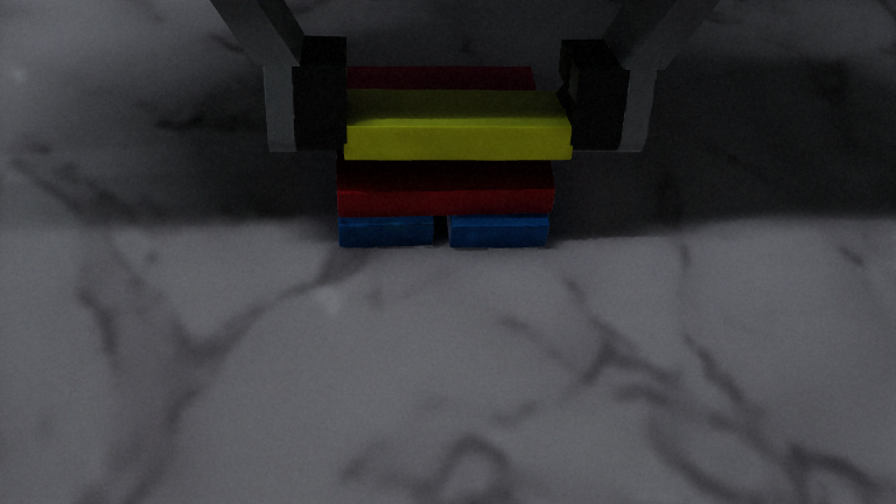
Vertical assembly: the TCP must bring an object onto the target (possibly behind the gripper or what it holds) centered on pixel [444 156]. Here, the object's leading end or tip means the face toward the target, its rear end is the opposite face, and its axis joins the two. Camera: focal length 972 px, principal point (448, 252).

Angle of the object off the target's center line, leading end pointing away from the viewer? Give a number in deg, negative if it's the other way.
-19

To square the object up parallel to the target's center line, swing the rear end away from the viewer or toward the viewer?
Toward

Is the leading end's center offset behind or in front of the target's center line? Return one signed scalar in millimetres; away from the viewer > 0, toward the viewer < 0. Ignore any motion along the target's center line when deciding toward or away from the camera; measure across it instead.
-0.4

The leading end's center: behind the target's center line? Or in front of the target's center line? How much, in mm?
In front, 0.4 mm

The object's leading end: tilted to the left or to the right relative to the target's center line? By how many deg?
Right, 2 degrees

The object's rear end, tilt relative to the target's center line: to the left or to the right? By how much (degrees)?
Left, 2 degrees

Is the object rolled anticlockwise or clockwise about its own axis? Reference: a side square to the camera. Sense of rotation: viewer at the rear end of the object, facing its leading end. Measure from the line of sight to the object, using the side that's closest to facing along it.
Anticlockwise
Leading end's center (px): (454, 140)
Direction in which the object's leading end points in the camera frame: [-0.04, 0.86, 0.50]
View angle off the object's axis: 66 degrees
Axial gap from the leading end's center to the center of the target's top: 5.0 mm
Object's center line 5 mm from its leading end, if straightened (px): (456, 121)
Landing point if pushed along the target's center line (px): (452, 158)
